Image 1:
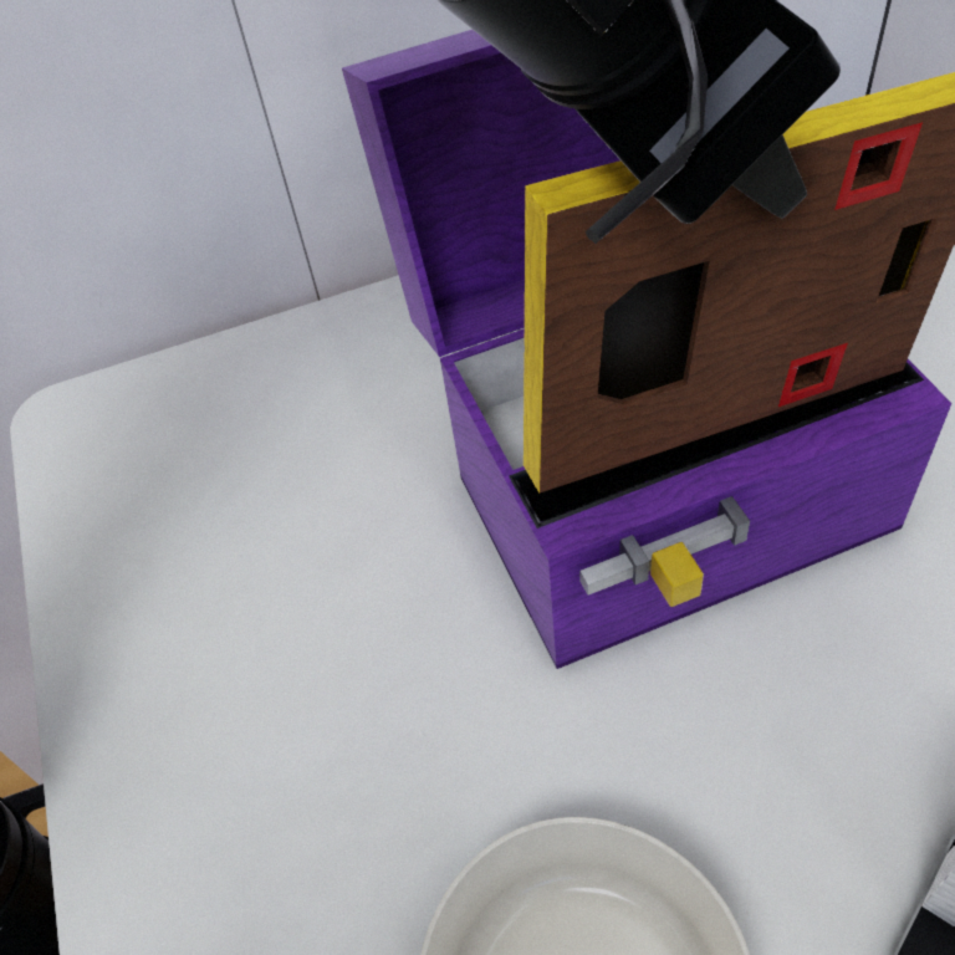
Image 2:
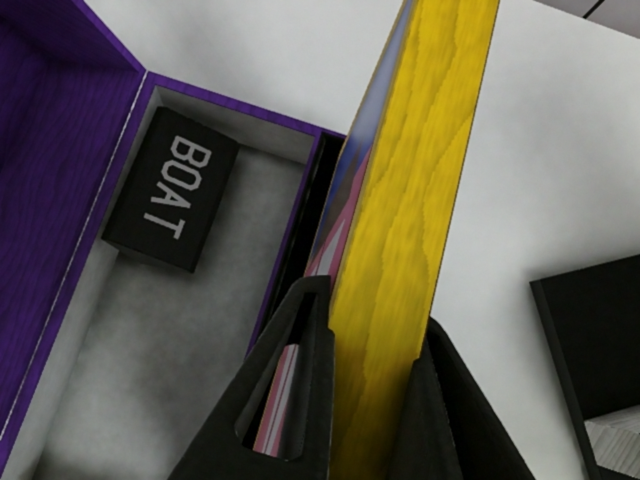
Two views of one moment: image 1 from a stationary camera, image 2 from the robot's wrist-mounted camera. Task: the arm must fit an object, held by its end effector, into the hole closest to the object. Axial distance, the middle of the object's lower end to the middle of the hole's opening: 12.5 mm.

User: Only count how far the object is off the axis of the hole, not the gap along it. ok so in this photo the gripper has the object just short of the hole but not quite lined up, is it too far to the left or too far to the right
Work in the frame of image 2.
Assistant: too far to the right
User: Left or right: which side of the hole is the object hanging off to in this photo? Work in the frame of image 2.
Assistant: right
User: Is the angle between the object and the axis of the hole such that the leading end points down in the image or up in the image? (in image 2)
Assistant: down
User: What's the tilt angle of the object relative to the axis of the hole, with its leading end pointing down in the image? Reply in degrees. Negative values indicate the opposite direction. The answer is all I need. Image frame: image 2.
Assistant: 3.8
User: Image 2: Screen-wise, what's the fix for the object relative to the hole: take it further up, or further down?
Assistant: Take it further up on the screen.
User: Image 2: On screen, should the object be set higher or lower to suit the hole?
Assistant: higher
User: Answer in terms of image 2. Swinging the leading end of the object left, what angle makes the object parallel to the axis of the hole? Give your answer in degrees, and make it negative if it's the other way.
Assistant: -1.3
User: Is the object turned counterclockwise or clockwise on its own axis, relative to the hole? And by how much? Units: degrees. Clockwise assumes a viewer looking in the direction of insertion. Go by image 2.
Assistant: counterclockwise, 0.5°
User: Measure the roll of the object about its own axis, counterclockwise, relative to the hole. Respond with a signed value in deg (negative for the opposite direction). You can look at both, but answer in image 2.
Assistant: 0.5
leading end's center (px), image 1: (719, 416)
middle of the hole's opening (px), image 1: (718, 426)
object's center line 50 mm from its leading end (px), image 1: (740, 325)
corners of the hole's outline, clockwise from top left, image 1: (512, 476), (881, 339), (918, 377), (537, 523)
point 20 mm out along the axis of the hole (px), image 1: (722, 394)
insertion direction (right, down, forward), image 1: [0.10, 0.62, 0.78]
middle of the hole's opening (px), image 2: (292, 344)
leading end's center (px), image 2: (302, 355)
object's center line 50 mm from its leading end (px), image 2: (319, 345)
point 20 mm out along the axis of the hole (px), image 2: (295, 343)
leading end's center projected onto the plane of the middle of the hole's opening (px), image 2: (299, 355)
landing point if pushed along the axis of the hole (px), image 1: (716, 436)
